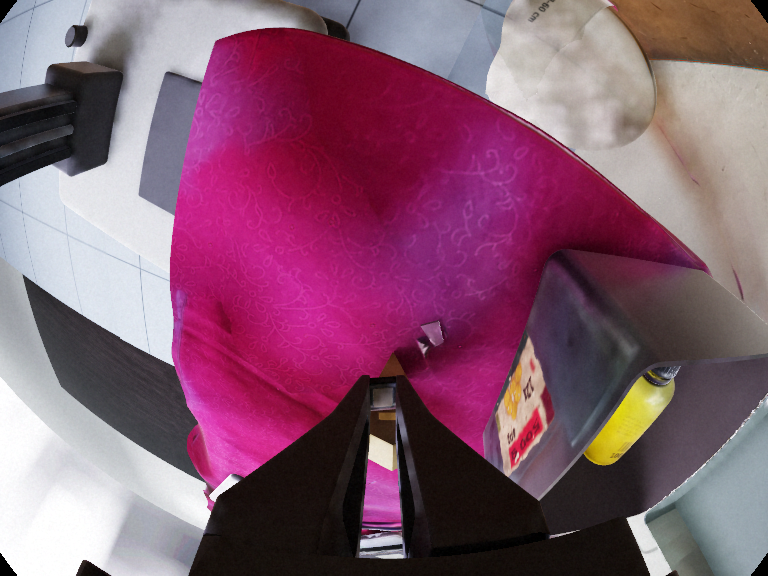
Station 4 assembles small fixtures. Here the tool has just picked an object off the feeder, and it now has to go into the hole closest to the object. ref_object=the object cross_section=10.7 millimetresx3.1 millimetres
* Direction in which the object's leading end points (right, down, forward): [0.01, 0.86, 0.50]
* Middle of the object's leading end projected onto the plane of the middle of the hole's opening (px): (383, 420)

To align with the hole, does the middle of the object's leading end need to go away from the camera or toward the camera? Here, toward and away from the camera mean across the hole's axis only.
Away

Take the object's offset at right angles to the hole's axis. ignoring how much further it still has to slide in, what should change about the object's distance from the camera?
make it farther

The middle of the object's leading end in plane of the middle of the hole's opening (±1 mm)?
No

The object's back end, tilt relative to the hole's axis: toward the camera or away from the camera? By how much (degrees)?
1 degree away

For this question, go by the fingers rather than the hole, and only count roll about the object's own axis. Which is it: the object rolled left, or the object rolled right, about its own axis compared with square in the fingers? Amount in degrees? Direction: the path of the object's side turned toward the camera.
7 degrees right
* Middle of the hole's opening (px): (392, 416)
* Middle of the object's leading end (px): (382, 407)
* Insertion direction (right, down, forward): [0.01, 0.86, 0.52]

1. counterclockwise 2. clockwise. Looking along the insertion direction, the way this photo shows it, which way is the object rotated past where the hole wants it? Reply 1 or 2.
1

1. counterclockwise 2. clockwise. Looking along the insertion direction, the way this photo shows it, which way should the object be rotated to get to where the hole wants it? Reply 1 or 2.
2
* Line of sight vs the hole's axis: 36 degrees
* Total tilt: 1 degree
